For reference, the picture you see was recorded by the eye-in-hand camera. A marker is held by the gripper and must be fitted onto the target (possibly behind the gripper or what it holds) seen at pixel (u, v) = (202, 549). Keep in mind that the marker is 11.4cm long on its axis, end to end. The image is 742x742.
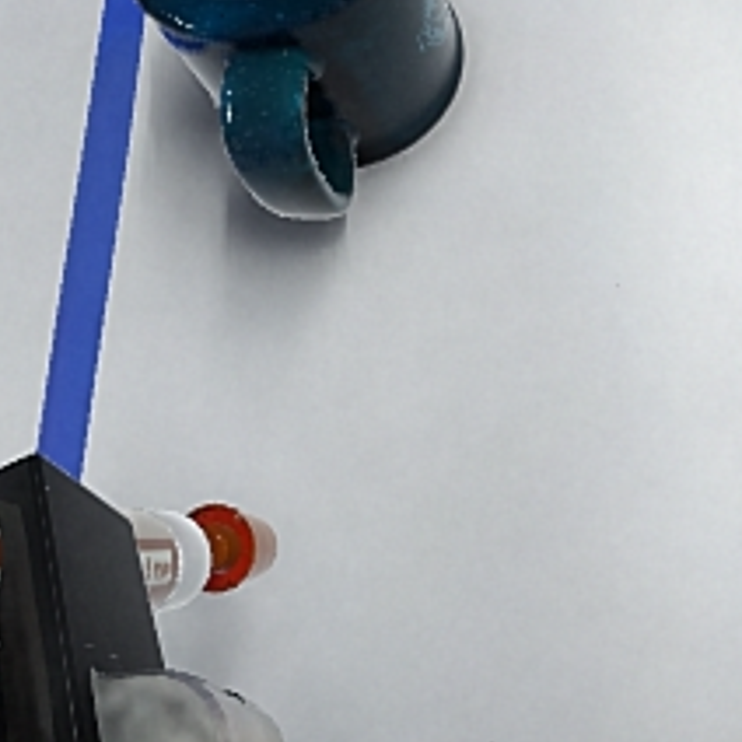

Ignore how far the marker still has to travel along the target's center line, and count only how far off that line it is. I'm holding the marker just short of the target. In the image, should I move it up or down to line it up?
up
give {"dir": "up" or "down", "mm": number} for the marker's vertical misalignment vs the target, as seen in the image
{"dir": "down", "mm": 1.8}
